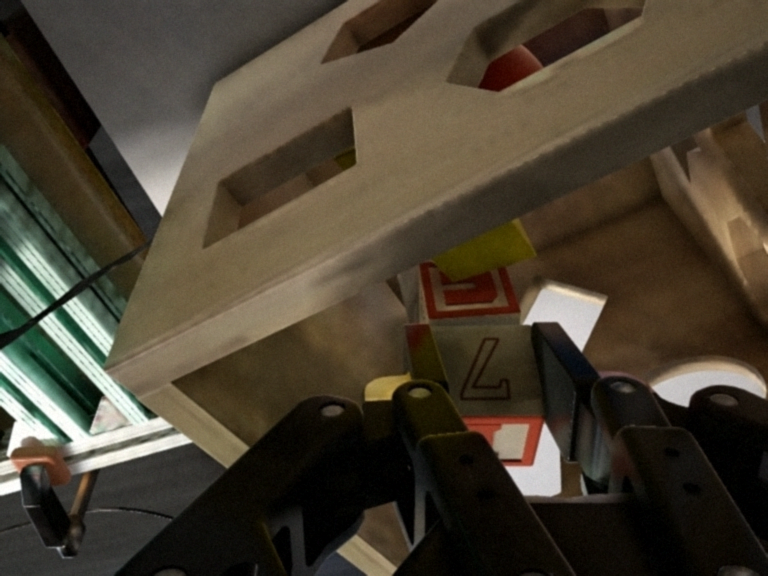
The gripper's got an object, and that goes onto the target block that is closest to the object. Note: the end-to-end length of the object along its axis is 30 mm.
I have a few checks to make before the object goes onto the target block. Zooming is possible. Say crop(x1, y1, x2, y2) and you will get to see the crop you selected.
crop(300, 200, 610, 510)
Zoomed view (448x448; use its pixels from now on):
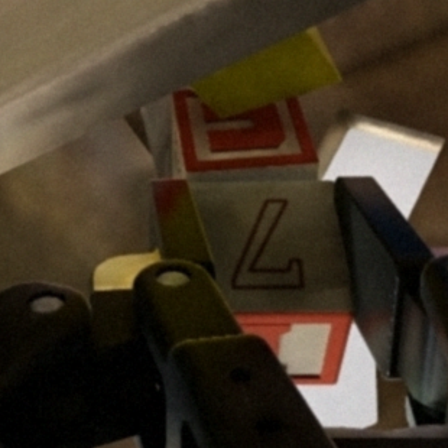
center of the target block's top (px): (250, 215)
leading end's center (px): (256, 221)
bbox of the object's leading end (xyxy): [184, 177, 336, 259]
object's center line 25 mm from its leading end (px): (264, 328)
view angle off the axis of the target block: 46°
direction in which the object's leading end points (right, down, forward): [0.04, -0.76, 0.65]
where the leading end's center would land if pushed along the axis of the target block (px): (247, 184)

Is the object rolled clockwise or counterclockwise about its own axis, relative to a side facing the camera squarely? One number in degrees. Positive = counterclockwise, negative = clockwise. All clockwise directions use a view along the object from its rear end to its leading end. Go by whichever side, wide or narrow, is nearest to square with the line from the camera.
-5

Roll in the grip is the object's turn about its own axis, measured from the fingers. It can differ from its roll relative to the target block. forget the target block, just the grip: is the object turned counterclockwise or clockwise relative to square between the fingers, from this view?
counterclockwise

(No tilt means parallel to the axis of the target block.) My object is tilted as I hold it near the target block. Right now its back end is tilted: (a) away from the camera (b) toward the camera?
a

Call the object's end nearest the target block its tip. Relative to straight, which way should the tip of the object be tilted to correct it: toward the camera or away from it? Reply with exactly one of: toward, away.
away

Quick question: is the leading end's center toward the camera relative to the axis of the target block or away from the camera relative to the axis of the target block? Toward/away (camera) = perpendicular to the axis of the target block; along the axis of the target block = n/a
toward

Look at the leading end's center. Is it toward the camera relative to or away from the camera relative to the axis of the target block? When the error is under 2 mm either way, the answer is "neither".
toward

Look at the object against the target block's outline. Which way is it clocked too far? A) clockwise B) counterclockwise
B

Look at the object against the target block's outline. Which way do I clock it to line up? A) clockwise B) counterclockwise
A
